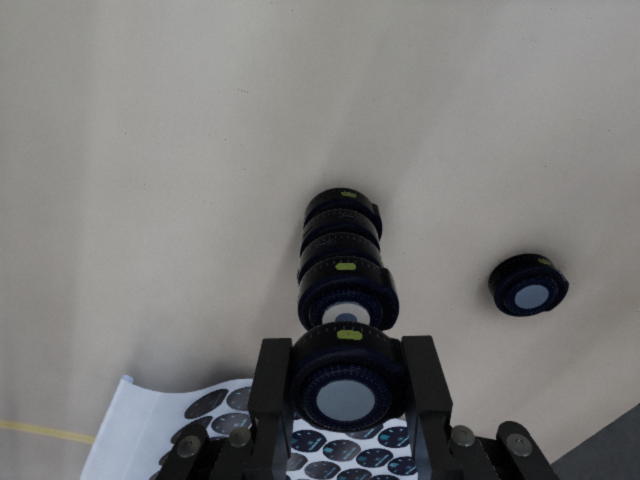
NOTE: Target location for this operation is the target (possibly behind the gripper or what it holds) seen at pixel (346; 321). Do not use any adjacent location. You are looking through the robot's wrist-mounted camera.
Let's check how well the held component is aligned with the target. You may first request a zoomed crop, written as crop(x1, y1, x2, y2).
crop(280, 240, 470, 430)
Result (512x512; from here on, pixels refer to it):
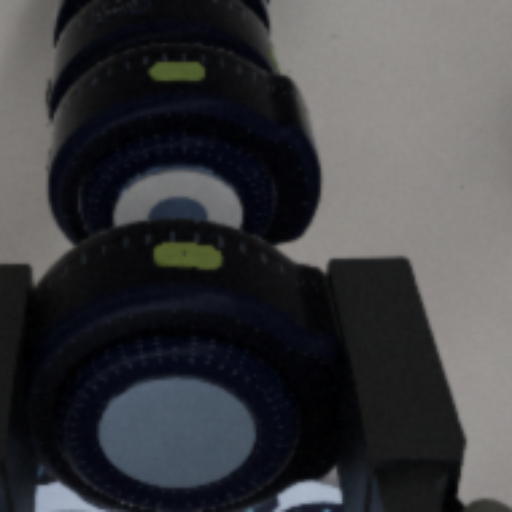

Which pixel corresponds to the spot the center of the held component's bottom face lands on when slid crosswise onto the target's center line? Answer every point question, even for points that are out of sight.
(184, 340)

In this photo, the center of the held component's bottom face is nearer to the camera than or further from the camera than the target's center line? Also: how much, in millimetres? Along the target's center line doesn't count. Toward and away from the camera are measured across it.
1.0 mm nearer

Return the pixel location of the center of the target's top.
(178, 219)

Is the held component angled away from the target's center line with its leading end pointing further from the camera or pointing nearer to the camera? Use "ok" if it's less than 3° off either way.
Further

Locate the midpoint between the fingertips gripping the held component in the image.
(183, 350)

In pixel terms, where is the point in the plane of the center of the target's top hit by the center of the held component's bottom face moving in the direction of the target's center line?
(176, 213)

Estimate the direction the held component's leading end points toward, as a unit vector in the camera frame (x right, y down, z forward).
[0.04, -0.47, 0.88]

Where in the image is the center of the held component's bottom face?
(183, 333)

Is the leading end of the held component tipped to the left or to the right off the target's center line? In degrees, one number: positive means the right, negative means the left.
0.8

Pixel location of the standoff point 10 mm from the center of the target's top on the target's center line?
(182, 291)
